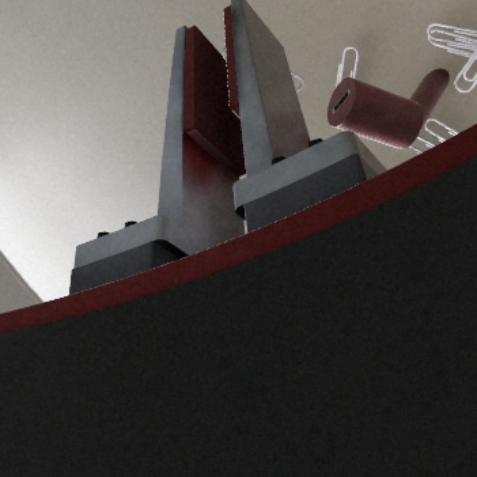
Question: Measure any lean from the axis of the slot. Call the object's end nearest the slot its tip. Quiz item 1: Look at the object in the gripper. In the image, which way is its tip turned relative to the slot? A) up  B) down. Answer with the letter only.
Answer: B
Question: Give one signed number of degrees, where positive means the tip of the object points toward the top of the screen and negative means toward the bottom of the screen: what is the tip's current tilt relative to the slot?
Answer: -3.4
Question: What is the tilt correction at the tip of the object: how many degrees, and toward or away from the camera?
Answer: 6.3° toward the camera
